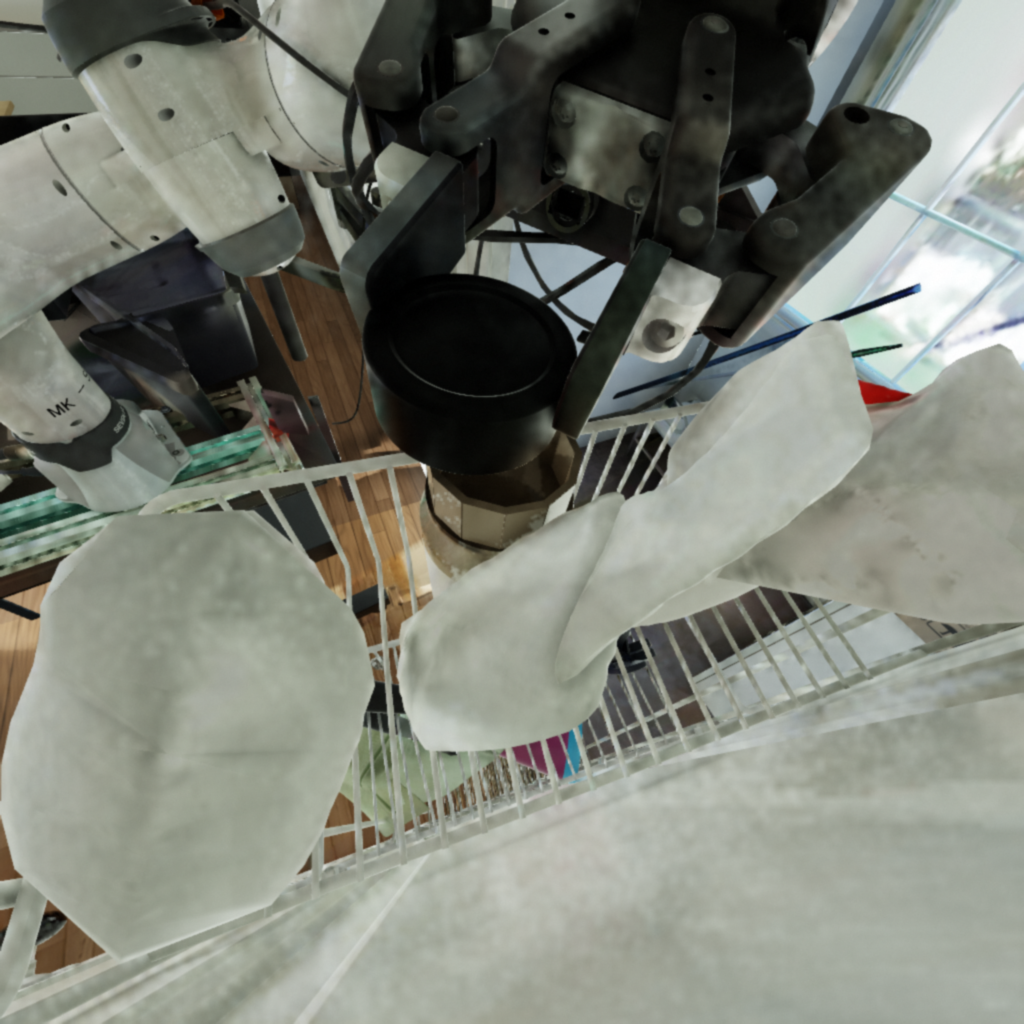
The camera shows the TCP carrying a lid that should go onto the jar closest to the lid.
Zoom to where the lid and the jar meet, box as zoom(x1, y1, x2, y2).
zoom(290, 250, 680, 640)
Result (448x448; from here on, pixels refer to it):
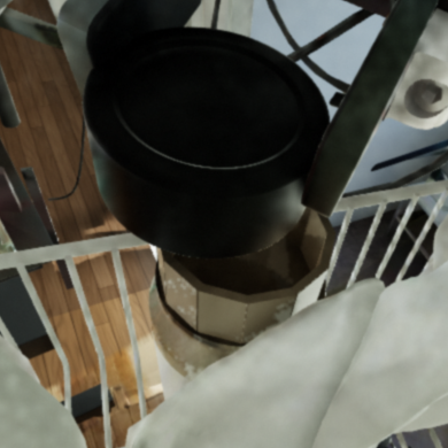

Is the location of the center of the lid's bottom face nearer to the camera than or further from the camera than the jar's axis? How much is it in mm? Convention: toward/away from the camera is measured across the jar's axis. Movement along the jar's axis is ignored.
9 mm further

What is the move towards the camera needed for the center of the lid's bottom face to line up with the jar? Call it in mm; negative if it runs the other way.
9

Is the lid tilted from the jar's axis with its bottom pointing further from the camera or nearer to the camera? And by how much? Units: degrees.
4° further

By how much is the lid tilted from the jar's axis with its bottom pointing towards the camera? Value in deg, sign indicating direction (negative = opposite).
-4

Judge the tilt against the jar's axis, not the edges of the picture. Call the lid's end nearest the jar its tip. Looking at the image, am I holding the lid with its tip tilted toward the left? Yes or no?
Yes

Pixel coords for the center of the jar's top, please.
(247, 228)

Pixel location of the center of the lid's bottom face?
(206, 173)

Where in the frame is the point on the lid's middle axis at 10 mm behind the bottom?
(209, 136)

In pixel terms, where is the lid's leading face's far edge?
(213, 103)

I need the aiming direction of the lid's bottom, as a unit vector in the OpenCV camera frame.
[-0.16, 0.49, 0.86]

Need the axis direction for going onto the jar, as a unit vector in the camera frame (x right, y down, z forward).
[-0.10, 0.56, 0.82]

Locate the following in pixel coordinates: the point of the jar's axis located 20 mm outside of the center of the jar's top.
(256, 153)

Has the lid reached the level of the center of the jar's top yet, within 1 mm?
No

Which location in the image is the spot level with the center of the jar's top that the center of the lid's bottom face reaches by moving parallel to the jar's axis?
(205, 196)

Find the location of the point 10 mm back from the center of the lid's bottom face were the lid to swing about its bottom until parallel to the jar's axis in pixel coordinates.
(206, 133)
